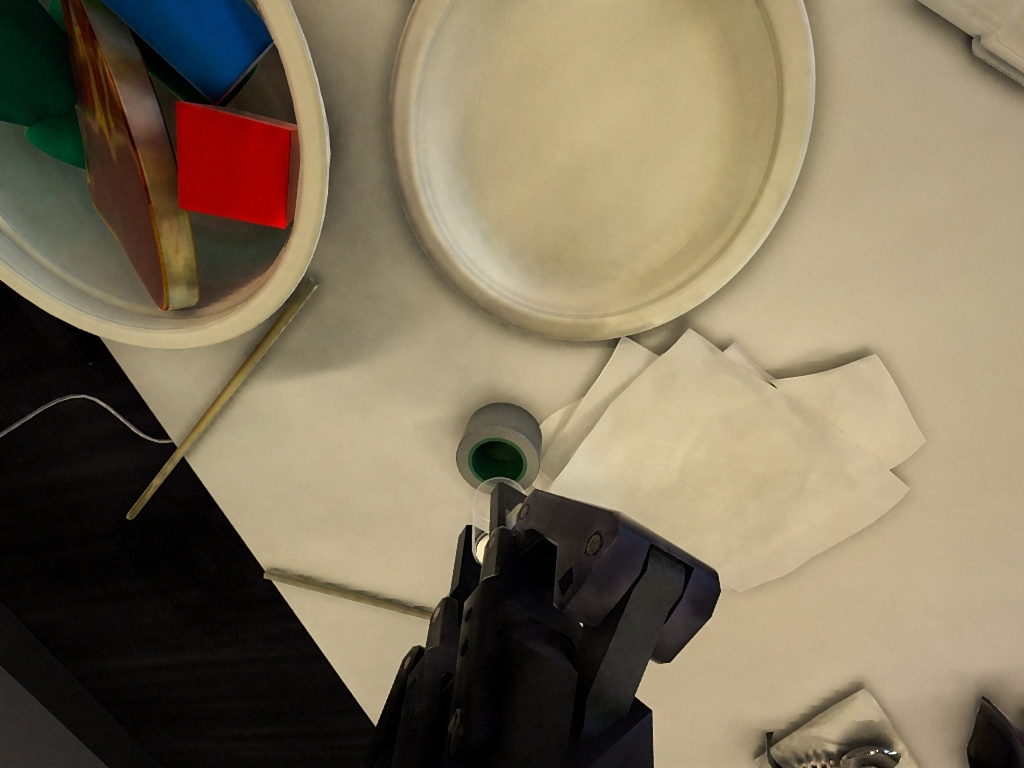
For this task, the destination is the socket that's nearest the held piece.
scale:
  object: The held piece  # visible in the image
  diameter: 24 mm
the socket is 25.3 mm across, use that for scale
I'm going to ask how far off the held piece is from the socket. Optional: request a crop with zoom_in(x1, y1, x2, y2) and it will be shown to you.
zoom_in(420, 430, 560, 570)
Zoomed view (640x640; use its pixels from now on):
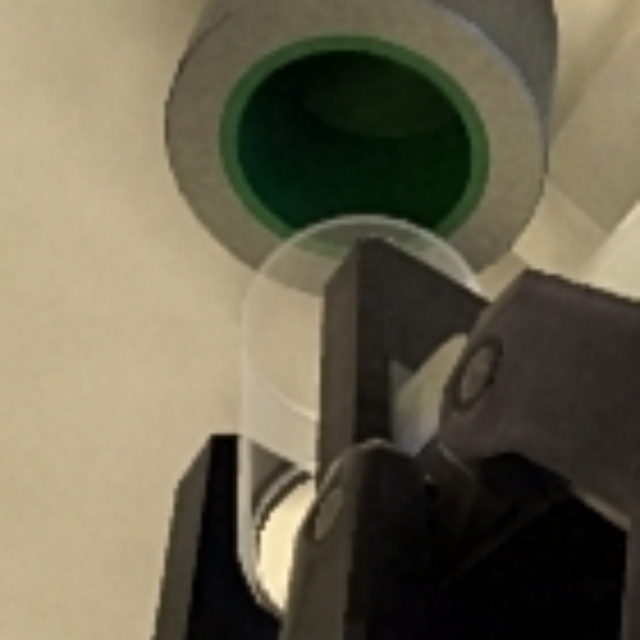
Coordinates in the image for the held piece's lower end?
(364, 324)
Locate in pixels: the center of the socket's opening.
(353, 151)
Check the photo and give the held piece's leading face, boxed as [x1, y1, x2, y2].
[241, 215, 486, 428]
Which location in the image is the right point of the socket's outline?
(470, 177)
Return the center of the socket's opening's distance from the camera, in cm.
23.3 cm
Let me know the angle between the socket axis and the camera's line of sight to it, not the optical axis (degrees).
36°
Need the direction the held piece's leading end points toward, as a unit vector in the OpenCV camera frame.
[-0.02, -0.31, 0.95]
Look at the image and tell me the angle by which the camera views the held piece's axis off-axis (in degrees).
32°
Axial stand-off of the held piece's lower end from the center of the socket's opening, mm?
21.6 mm
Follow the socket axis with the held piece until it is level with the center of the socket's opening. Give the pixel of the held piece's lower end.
(391, 192)
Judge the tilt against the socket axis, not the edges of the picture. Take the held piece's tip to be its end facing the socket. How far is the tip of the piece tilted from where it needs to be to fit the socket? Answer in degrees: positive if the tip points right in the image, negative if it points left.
-6°
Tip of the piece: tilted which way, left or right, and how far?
6° to the left
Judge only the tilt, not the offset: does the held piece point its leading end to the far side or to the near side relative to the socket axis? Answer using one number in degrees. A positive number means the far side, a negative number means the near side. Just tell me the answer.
9
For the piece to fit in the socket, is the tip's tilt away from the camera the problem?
Yes
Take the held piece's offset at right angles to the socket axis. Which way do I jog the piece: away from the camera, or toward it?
toward
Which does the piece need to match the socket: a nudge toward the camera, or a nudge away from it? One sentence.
It needs a nudge toward the camera.
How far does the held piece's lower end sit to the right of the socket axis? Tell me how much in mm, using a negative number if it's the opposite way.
4.9
